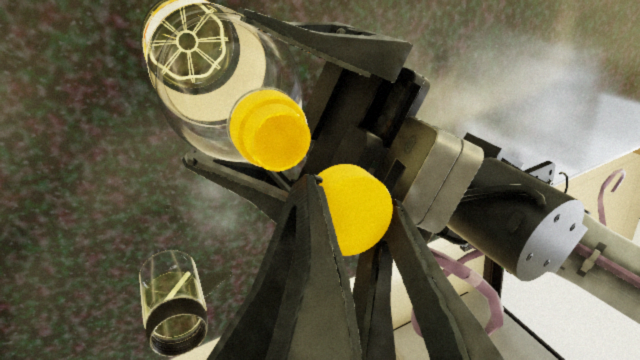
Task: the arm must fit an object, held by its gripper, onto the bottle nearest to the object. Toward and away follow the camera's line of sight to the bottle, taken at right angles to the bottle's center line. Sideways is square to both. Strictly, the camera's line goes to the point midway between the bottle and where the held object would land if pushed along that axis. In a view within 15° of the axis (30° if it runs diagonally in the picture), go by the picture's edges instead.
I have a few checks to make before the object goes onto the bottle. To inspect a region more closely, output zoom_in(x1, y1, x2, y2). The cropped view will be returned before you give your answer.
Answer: zoom_in(180, 70, 400, 290)
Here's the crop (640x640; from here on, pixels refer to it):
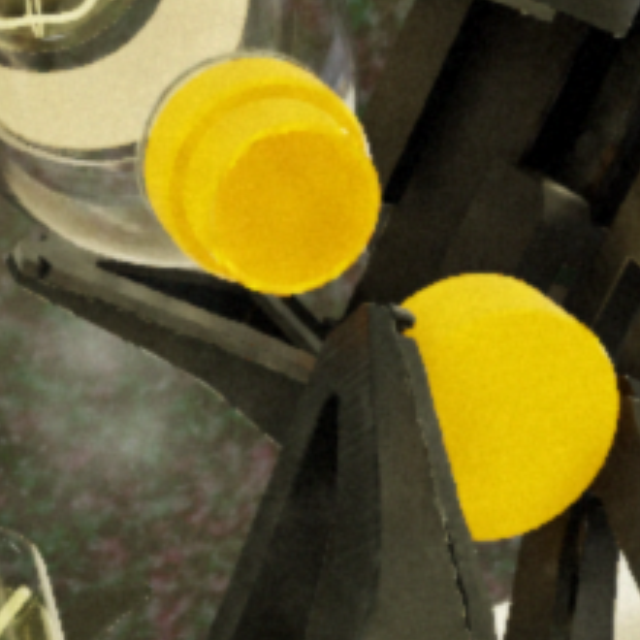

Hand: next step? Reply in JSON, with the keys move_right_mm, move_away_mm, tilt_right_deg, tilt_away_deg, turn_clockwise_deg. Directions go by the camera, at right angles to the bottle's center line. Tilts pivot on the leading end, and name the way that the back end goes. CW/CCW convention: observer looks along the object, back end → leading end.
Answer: {"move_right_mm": 0.0, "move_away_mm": -16.3, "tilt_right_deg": -1, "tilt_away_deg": 7, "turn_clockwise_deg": 0}

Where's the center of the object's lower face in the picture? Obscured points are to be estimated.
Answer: (465, 387)

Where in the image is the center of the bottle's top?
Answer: (296, 211)

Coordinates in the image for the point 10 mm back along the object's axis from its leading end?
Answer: (500, 421)

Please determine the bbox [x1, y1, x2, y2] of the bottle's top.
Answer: [206, 121, 381, 297]

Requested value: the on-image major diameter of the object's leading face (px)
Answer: 240

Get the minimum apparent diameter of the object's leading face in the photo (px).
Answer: 201

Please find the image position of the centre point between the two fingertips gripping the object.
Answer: (488, 372)

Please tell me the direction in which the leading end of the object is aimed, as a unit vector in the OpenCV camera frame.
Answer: [-0.35, -0.34, 0.88]

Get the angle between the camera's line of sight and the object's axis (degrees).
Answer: 33.2

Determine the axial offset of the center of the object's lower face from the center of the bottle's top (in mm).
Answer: 31
